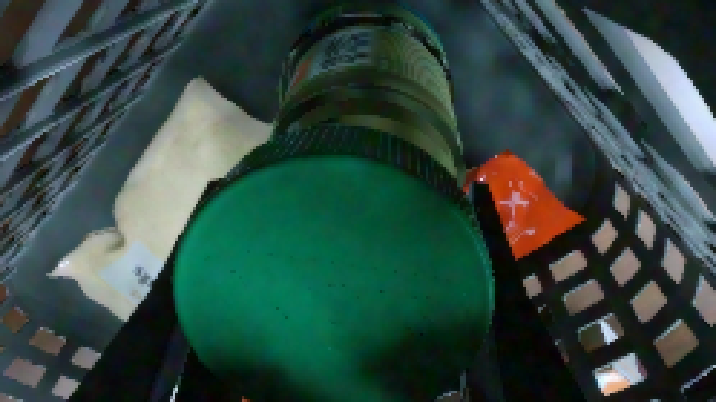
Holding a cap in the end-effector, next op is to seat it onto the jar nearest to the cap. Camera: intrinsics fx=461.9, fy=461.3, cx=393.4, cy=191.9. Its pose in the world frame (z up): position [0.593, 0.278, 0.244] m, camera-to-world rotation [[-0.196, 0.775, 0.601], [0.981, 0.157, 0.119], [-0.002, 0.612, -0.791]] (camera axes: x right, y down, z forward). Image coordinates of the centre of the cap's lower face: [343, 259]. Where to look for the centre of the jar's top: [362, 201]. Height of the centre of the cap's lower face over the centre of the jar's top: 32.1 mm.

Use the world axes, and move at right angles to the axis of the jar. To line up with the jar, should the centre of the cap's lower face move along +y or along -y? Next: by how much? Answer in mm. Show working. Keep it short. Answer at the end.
Move right ≈ 3.6 mm, along [-0.07, 1.00, 0.00]
Move farther from the camera ≈ 7.3 mm, along [1.00, 0.07, 0.00]
y: 3.6 × 1.0 + 7.3 × 0.07 = 4.1 mm
Answer: +y, 4.1 mm
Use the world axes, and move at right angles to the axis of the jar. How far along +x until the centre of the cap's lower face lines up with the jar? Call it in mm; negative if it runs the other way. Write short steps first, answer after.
Move right ≈ 3.6 mm, along [-0.07, 1.00, 0.00]
Move farther from the camera ≈ 7.3 mm, along [1.00, 0.07, 0.00]
x: 3.6 × -0.07 + 7.3 × 1.0 = 7.0 mm
Answer: 7.0
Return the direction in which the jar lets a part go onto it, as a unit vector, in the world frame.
[0.00, 0.00, -1.00]
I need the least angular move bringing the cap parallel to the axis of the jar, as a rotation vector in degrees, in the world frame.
[-3, 16, 0]
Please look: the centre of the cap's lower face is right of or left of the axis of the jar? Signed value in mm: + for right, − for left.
-3.6
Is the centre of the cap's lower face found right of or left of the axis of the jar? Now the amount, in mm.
Left, 3.6 mm
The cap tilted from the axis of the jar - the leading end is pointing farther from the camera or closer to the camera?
Farther
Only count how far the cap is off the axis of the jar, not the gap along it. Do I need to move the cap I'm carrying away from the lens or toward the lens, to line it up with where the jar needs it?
I need to move it away from the lens.
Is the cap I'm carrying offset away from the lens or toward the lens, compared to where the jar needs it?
It's offset toward the lens.
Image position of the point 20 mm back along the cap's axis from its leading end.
[333, 308]
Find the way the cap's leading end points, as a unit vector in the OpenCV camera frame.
[0.00, -0.37, 0.93]
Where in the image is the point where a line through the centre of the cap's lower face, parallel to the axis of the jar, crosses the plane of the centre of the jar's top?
[353, 181]
